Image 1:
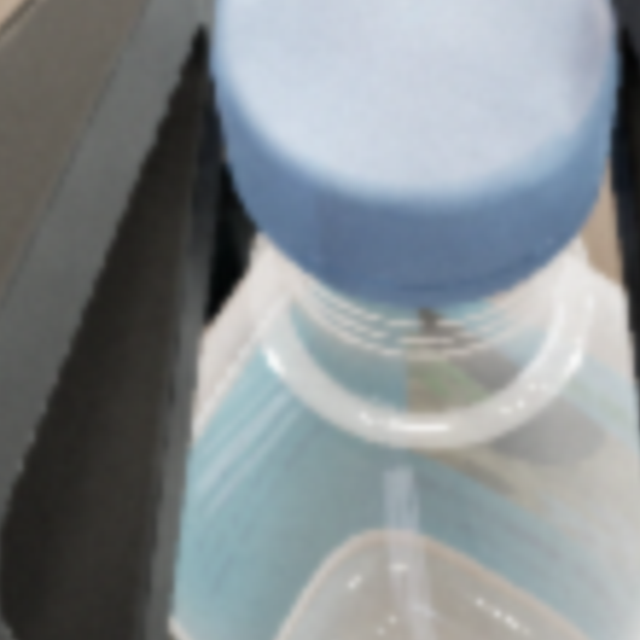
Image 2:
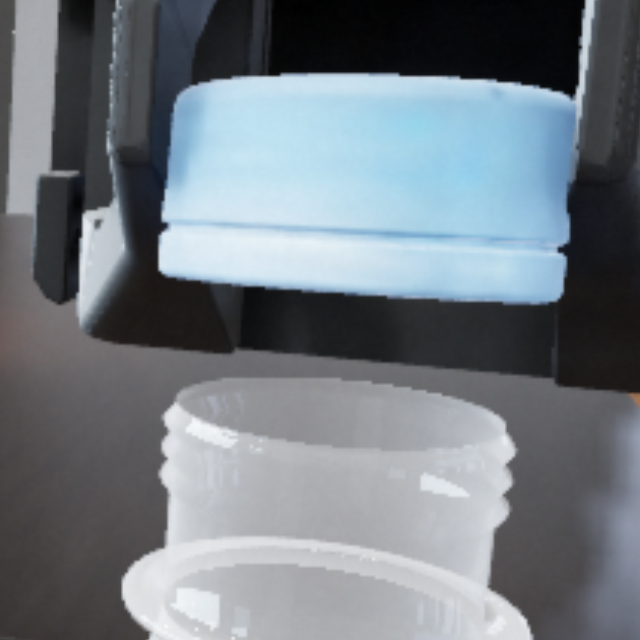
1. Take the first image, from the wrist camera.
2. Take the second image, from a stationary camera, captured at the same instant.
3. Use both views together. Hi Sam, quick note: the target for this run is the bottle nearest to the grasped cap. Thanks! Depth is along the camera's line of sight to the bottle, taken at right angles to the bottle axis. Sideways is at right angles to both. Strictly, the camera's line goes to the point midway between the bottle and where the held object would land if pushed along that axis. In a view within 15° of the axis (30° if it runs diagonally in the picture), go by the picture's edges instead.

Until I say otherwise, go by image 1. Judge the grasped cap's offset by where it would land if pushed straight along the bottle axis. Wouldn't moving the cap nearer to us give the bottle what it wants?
No

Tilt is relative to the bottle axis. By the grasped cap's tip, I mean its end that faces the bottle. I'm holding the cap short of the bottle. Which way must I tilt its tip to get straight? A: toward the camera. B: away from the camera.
A

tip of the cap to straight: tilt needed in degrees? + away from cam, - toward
-5.2°

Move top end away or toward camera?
away
